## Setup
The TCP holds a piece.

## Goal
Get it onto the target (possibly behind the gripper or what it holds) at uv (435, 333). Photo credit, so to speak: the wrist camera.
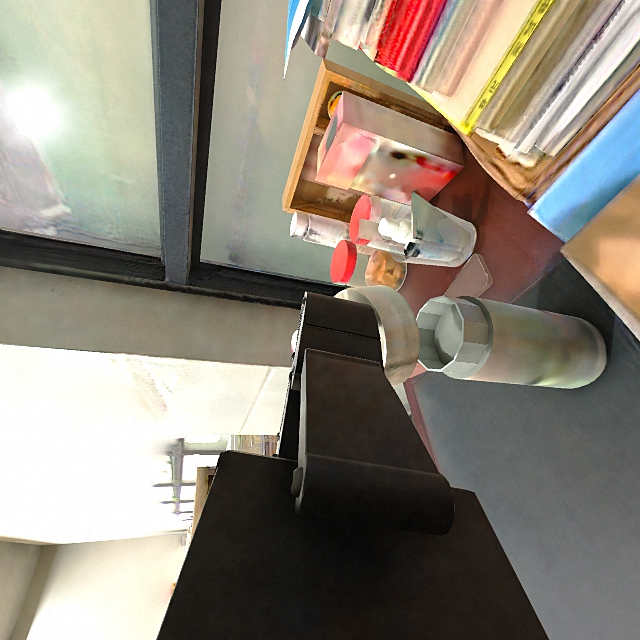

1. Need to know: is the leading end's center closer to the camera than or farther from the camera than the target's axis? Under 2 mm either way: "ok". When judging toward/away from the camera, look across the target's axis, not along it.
Closer
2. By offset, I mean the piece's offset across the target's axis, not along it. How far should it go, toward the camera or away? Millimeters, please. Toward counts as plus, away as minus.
-18.5 mm
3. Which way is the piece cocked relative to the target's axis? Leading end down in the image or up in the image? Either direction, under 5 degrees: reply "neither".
Up
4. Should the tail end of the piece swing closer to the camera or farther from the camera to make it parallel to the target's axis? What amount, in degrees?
13 degrees farther
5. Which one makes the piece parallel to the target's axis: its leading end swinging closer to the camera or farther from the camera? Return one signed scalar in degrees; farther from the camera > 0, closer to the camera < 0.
-13
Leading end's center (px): (379, 335)
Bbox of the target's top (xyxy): [412, 296, 463, 371]
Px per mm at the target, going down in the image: 1.4
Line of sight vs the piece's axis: 48 degrees
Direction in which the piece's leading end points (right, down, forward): [0.85, -0.10, 0.52]
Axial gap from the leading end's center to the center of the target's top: 54.9 mm
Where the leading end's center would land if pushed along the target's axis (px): (452, 345)
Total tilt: 18 degrees
